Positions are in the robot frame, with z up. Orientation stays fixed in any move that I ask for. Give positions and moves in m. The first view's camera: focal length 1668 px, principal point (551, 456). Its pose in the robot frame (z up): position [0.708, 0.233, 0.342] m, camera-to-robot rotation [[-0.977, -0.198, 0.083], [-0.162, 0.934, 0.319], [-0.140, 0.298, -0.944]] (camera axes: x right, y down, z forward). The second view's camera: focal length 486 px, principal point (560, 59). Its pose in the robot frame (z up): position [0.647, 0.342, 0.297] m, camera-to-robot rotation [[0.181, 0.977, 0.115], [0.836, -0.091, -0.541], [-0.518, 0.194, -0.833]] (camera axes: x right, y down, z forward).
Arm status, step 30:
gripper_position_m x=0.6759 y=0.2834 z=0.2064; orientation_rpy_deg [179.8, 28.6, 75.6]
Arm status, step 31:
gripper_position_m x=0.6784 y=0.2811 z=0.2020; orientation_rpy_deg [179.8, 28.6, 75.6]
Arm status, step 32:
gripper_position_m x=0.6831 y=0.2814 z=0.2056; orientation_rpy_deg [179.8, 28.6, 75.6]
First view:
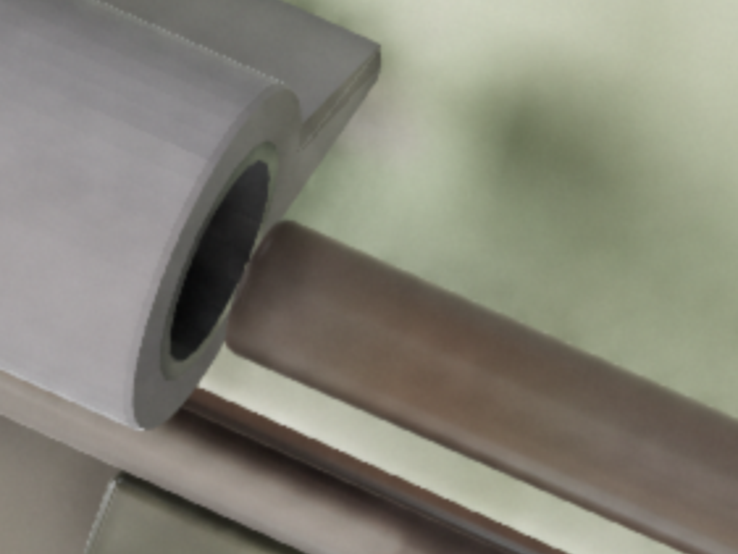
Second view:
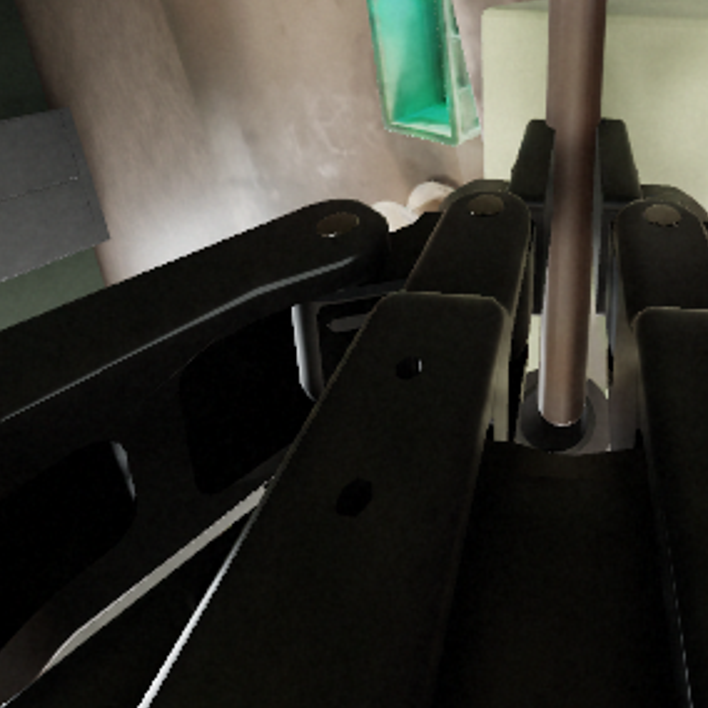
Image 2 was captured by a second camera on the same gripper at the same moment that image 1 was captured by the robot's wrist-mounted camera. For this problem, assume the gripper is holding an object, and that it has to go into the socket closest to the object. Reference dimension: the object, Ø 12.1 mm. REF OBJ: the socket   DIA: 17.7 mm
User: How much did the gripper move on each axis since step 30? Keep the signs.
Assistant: x=0.0072 y=-0.0020 z=-0.0008
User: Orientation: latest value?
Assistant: [179.8, 28.6, 75.6]
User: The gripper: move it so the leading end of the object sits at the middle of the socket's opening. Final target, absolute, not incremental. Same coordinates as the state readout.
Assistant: x=0.6853 y=0.2798 z=0.2075
